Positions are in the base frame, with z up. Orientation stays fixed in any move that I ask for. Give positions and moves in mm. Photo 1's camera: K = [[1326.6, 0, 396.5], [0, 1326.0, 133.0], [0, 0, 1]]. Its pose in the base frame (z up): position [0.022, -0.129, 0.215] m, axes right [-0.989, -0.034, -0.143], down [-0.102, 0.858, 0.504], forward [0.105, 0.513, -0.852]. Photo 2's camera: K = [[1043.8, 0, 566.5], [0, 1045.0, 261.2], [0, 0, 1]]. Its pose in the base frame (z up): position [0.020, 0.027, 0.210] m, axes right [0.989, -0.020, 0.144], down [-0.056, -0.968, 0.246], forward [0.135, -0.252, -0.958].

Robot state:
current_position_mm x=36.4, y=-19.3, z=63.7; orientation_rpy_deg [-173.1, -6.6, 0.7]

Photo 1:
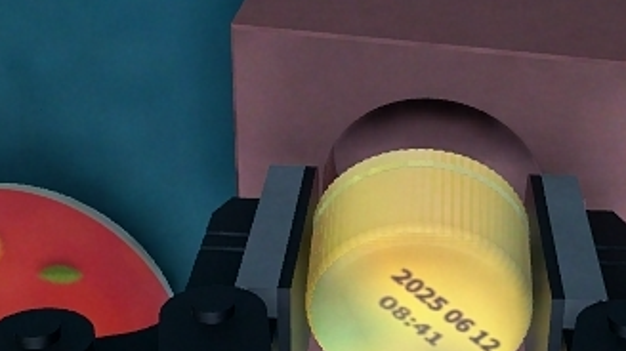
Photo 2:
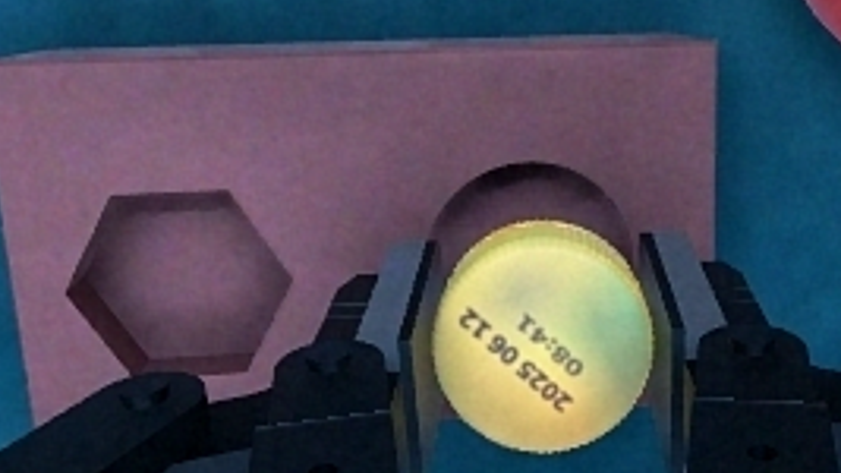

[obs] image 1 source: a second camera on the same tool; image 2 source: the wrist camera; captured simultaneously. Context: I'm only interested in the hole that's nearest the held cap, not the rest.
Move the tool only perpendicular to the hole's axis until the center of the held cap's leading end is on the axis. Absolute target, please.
x=36.4, y=-15.0, z=63.7
